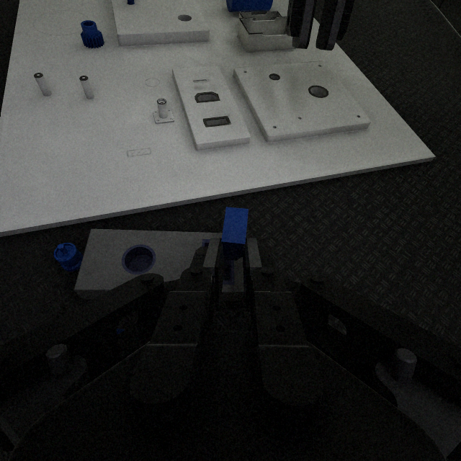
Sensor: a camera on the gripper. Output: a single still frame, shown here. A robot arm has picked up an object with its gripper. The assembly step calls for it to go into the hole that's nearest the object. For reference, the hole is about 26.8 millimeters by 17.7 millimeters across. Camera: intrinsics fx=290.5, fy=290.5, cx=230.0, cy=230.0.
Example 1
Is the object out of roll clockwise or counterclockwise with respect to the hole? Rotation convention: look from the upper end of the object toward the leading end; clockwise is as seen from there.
Clockwise
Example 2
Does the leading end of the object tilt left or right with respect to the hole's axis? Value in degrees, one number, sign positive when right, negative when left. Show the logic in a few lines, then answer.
Leading end at (234, 247)
20 mm back along its center line: (235, 231)
If it were straight, that would be at (238, 229)
The difference has a component of 3.2 px left
At about 1.86 px/mm, that's 3.2 / 1.86 = 1.7 mm
Its upper end leans asin(1.7 / 20) = 5° that way, so its leading end points right
Answer: 5
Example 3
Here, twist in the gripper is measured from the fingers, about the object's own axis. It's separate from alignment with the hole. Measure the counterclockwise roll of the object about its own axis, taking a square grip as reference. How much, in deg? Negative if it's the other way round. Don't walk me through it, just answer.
-6
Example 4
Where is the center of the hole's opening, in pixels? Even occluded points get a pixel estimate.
(217, 260)
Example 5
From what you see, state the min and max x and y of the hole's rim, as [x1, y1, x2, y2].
[203, 242, 231, 280]
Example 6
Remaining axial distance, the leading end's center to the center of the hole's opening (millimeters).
20.0 mm
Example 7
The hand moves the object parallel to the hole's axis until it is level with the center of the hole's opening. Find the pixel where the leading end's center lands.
(232, 261)
